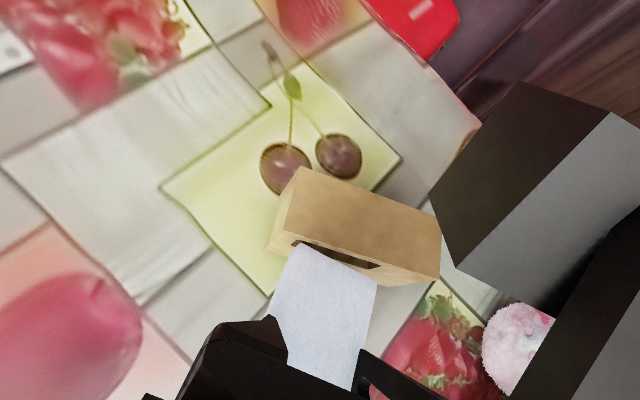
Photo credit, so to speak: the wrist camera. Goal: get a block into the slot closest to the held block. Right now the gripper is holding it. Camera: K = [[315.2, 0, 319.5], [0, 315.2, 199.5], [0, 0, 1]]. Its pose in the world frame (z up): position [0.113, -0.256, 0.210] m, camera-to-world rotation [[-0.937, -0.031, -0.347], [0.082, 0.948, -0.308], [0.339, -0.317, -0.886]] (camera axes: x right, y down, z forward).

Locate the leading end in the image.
[334, 265]
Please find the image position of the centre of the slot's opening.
[335, 255]
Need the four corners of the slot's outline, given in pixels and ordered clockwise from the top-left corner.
[289, 245], [297, 238], [382, 265], [367, 269]
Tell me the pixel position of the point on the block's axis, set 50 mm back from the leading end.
[306, 356]
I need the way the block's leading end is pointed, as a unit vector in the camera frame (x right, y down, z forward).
[0.30, -0.75, 0.58]
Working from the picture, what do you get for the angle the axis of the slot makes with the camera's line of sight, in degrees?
76°
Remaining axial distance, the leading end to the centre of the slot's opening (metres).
0.0060 m
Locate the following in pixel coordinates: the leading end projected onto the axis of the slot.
[333, 265]
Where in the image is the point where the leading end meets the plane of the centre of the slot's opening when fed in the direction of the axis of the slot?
[336, 255]
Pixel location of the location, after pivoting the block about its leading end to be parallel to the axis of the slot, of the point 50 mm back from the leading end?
[315, 361]
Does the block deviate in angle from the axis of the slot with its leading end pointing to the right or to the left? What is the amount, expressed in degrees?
right, 5°
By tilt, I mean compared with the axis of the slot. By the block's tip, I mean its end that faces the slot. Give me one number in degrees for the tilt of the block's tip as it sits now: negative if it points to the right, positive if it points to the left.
-5°
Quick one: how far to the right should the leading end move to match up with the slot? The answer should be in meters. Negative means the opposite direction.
-0.0006
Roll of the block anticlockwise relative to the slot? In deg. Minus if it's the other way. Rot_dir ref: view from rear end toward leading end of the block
-2
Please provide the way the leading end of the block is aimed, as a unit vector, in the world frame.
[-0.46, -0.87, -0.18]
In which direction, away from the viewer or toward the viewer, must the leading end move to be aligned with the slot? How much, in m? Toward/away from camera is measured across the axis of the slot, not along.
Unclear from this view: probably between 0.0070 m toward and 0.0030 m away. A closer look or another angle would help.
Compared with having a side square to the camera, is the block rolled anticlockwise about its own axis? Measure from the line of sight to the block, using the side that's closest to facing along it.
no
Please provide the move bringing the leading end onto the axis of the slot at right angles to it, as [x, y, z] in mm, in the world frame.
[0.3, -0.1, -0.6]
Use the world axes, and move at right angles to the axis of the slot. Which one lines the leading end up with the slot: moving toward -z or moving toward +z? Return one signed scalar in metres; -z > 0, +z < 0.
0.0006
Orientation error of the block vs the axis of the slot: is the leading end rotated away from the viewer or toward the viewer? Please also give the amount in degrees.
away, 13°
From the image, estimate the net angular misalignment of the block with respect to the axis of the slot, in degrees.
14°
